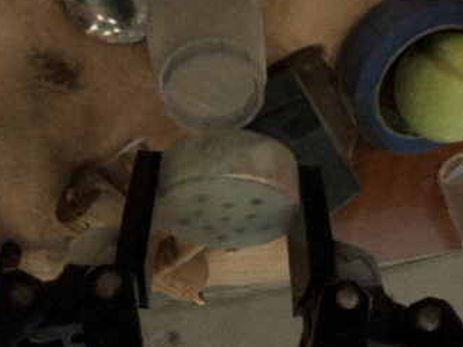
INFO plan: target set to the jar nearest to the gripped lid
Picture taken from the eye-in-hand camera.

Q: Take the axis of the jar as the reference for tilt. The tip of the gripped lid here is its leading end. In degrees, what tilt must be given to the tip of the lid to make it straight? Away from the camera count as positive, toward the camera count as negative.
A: +9°
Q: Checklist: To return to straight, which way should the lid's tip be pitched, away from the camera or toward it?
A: The tip should be pitched 9° away from the camera.
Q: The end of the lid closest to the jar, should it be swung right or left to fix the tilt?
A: It should be swung left.
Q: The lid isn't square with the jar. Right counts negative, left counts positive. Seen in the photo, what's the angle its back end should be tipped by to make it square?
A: -8°
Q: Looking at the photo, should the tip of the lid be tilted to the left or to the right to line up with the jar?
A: To the left.
